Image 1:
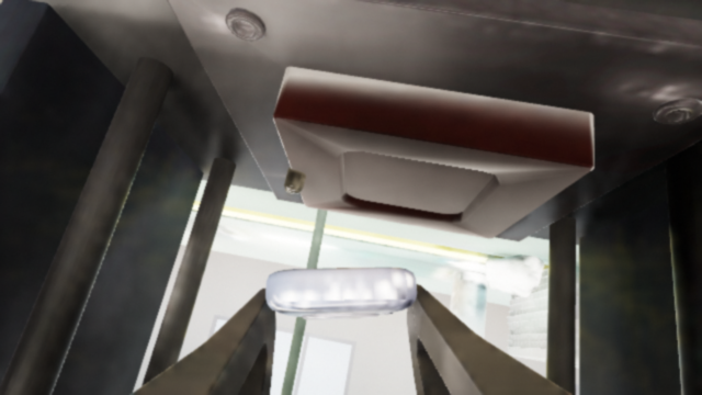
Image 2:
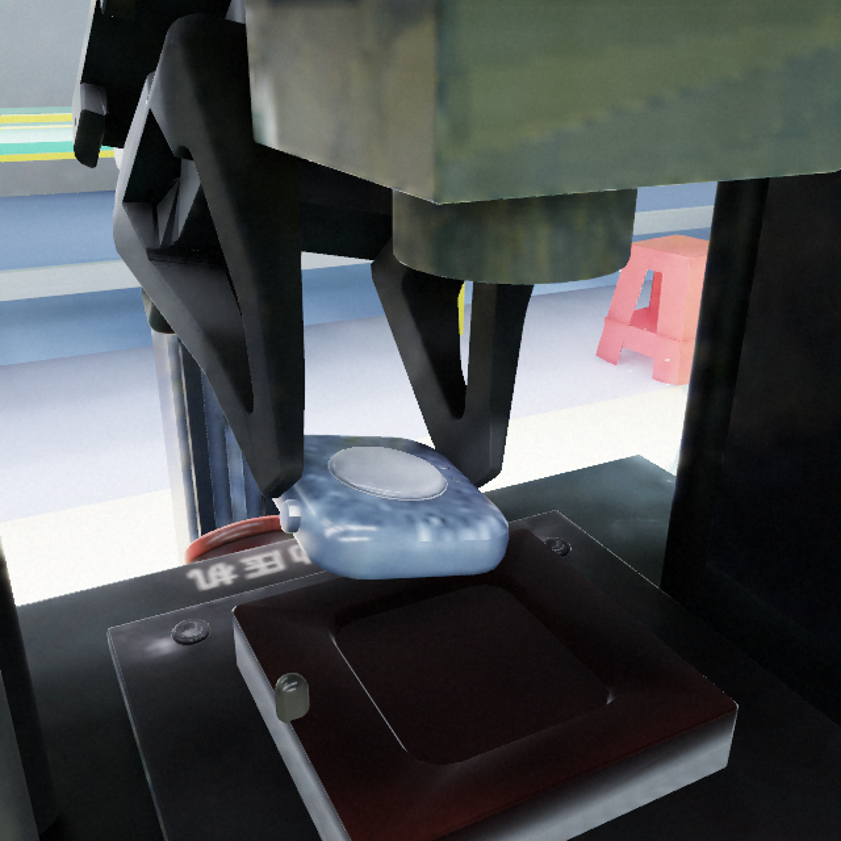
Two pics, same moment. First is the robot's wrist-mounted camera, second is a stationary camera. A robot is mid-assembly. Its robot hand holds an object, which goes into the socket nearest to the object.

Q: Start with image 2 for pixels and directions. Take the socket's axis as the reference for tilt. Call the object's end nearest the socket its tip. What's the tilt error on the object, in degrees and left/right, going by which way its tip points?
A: 11° left
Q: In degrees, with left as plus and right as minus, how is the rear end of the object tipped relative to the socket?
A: -11°
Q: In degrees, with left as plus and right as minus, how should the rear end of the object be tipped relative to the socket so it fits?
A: +11°
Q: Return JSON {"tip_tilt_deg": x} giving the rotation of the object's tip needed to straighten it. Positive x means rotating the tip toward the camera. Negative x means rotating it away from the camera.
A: {"tip_tilt_deg": -5}
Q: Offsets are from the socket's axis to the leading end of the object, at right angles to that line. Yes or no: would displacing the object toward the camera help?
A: No
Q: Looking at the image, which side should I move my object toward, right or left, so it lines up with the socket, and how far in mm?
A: Right, 18.3 mm
